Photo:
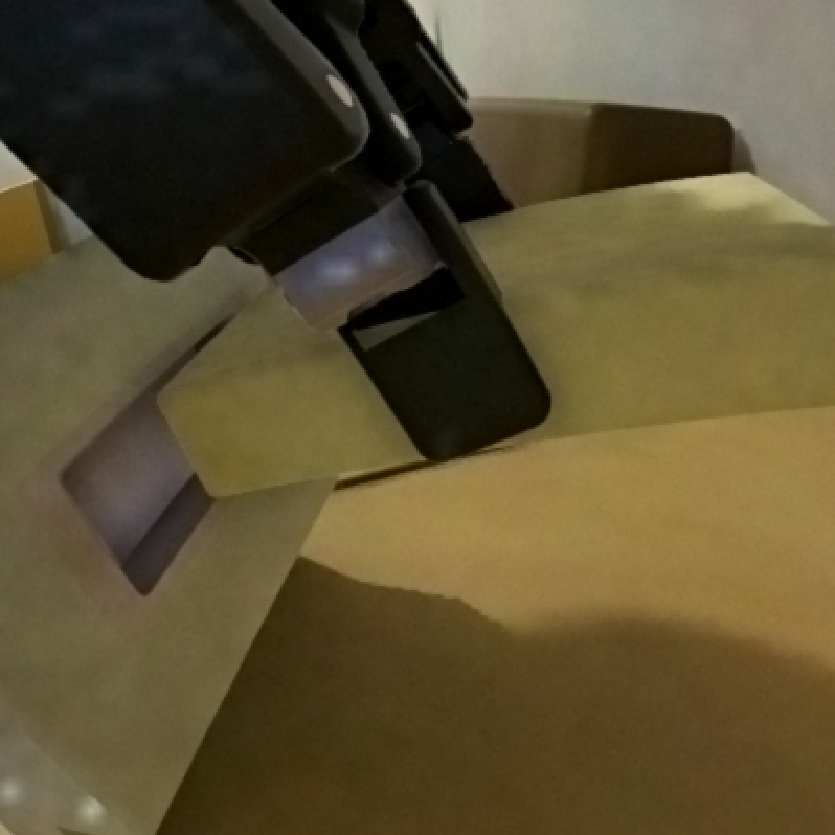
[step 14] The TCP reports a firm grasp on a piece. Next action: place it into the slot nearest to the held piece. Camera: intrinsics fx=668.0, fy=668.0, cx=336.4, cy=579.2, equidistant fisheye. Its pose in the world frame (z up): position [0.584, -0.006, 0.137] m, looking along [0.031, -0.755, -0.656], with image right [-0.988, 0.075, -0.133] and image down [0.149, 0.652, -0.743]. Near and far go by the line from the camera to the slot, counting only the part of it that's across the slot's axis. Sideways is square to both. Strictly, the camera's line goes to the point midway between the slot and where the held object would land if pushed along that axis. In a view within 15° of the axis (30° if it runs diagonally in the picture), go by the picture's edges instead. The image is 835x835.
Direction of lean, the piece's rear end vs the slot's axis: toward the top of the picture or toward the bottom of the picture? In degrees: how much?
down, 2.7°
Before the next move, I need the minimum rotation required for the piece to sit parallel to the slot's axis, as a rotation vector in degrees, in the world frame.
[1, 3, -1]
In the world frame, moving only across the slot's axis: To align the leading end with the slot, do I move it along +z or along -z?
-z
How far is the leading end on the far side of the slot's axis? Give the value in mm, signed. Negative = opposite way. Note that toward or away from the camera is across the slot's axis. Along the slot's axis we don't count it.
13.5
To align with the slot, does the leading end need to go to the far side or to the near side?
near side
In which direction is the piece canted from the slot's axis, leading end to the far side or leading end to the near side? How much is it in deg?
near side, 2.5°
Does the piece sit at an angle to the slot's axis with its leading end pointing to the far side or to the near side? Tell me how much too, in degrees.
near side, 2.5°
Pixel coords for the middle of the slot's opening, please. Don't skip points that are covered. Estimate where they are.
[193, 432]
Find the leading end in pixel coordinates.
[247, 368]
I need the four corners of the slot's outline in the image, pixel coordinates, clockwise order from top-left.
[54, 476], [234, 310], [285, 406], [144, 601]
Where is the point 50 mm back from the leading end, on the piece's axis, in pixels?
[473, 311]
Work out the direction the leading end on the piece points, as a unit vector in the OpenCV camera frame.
[-0.89, 0.09, 0.44]
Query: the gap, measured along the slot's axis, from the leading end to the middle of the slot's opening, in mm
8.9 mm
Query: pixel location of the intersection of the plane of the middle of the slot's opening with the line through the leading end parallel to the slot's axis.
[216, 380]
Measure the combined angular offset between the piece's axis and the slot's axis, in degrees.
3.7°
